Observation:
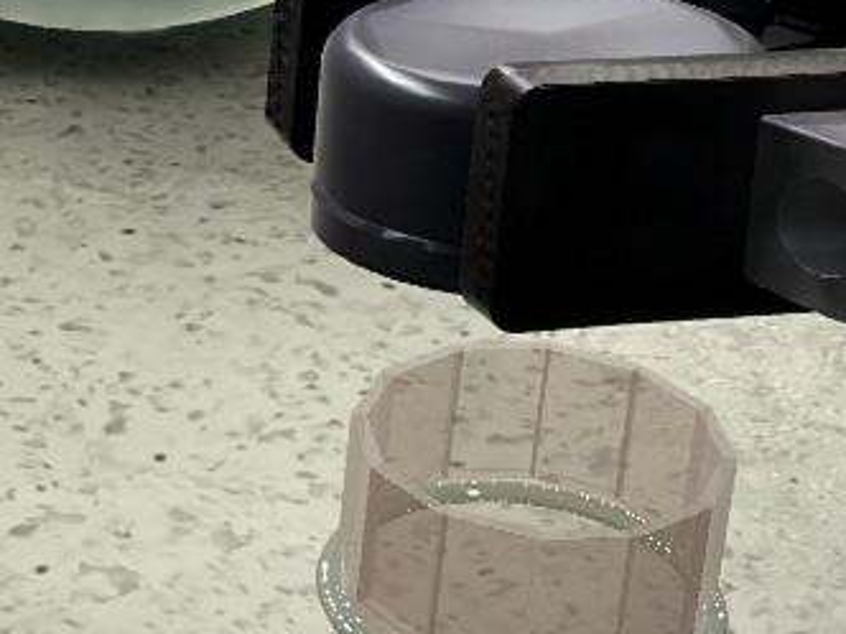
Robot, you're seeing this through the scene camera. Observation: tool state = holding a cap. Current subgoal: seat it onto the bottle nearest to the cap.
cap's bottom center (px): (540, 225)
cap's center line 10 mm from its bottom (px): (544, 118)
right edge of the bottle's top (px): (736, 462)
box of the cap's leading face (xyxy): [310, 151, 772, 307]
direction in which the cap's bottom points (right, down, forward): [-0.02, 0.95, 0.31]
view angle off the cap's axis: 70°
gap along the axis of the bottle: 23.9 mm
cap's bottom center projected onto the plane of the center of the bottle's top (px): (510, 455)

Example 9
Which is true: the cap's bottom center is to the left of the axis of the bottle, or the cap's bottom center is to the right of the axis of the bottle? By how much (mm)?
2.8 mm left

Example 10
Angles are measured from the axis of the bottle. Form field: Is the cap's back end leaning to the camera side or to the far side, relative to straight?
The back end leans 8° to the far side.

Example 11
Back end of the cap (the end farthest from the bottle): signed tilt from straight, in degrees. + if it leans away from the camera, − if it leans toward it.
8°

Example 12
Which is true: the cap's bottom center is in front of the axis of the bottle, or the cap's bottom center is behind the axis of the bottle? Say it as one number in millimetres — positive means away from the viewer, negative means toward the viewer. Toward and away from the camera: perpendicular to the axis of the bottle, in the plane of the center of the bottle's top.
-4.1

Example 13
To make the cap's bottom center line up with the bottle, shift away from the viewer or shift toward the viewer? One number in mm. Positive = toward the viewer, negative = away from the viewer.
-4.1
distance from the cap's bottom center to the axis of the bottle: 5.0 mm
